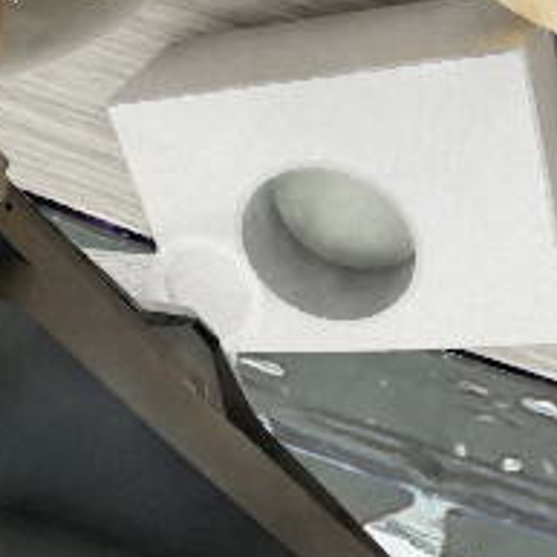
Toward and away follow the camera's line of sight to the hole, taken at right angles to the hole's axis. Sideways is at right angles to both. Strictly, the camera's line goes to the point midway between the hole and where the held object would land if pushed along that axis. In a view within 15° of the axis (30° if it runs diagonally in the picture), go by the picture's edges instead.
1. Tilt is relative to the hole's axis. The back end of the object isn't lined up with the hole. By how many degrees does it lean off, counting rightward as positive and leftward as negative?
-9.7°

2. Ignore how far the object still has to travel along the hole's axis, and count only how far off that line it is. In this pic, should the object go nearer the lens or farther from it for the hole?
Nearer

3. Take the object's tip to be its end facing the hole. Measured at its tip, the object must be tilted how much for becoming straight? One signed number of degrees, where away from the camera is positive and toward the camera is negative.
-4.8°

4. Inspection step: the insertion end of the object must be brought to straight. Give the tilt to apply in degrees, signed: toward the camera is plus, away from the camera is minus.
4.8°

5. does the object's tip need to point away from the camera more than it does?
no

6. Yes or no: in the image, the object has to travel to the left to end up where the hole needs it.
No

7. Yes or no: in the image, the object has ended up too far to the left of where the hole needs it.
Yes

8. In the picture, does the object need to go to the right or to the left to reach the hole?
It needs to go to the right.
